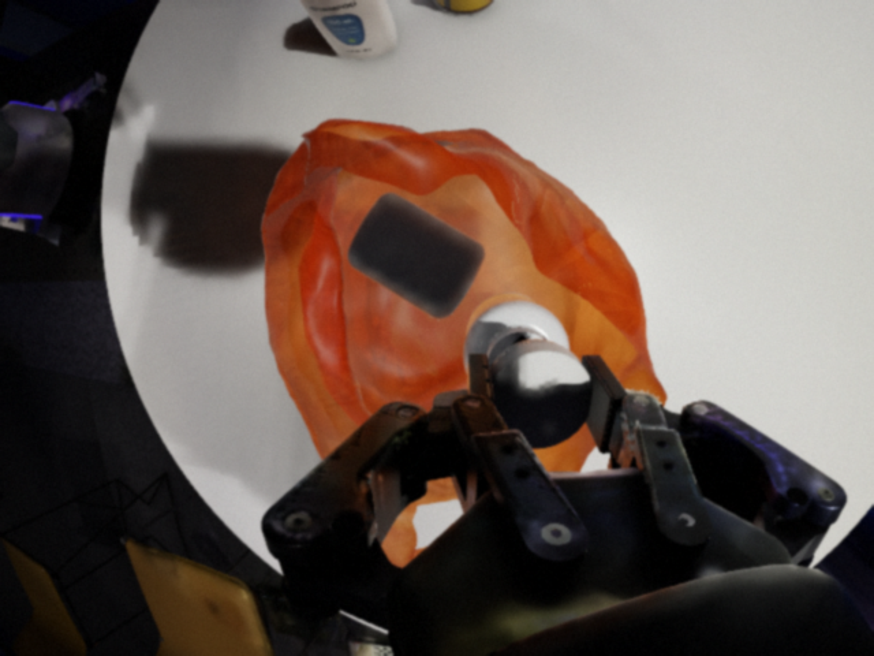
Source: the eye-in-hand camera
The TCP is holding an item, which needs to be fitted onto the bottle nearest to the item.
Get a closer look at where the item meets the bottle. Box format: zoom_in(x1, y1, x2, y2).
zoom_in(440, 310, 600, 470)
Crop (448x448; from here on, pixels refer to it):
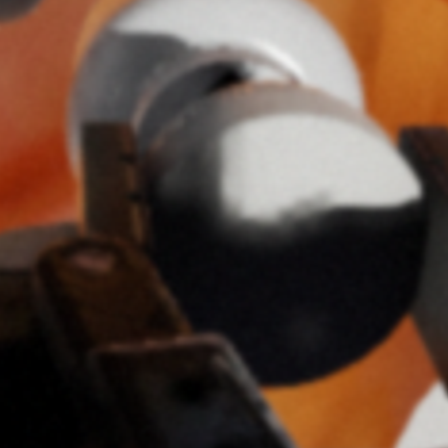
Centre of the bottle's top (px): (229, 156)
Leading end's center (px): (262, 205)
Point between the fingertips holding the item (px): (259, 187)
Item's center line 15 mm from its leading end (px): (281, 254)
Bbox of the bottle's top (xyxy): [132, 59, 325, 250]
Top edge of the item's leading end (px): (272, 80)
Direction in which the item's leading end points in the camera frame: [0.04, -0.30, 0.95]

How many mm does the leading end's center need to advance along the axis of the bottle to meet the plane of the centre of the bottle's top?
Unclear when looking along the axis: about 16 to 37 mm. A side view would settle it.
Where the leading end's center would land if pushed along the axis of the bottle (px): (238, 152)
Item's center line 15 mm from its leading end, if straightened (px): (276, 236)

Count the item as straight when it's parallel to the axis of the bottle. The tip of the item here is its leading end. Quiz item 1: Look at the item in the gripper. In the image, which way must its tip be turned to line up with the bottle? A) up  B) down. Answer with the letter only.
B

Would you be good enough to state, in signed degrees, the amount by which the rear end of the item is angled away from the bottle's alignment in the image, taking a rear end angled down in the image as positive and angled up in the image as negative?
+9°
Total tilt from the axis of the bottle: 9°
